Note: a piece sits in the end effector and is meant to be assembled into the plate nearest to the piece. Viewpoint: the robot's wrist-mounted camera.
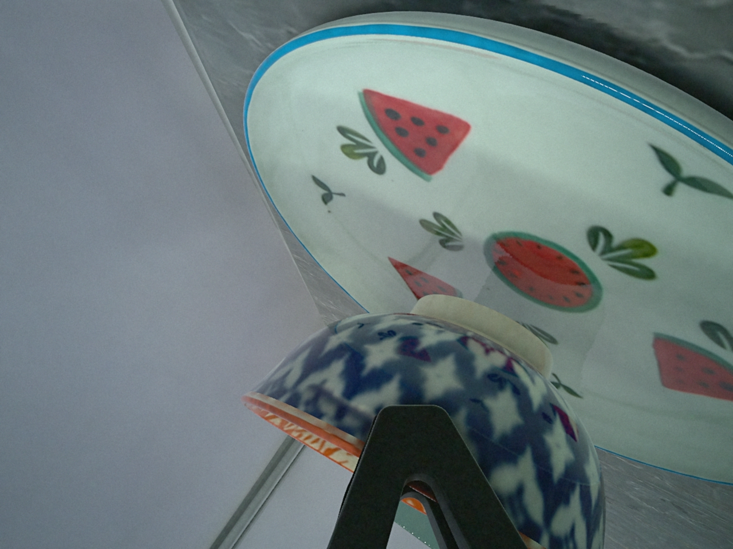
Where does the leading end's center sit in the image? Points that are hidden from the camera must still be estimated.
(483, 332)
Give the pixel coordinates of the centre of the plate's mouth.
(496, 305)
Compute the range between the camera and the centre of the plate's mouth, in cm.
18.9 cm
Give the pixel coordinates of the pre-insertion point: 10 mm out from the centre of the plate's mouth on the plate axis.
(481, 329)
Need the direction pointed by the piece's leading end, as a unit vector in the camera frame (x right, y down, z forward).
[0.47, -0.82, 0.33]
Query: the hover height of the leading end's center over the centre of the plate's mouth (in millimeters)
7.4 mm
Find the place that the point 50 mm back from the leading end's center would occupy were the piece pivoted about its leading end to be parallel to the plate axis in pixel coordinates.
(403, 459)
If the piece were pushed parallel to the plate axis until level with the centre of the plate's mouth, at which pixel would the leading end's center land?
(493, 315)
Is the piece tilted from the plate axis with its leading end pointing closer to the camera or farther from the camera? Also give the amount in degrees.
Closer, 0.1 deg
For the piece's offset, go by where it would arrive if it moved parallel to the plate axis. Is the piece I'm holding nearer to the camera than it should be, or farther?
It's farther than it should be.
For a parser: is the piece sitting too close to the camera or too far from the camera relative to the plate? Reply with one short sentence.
It is too far from the camera.
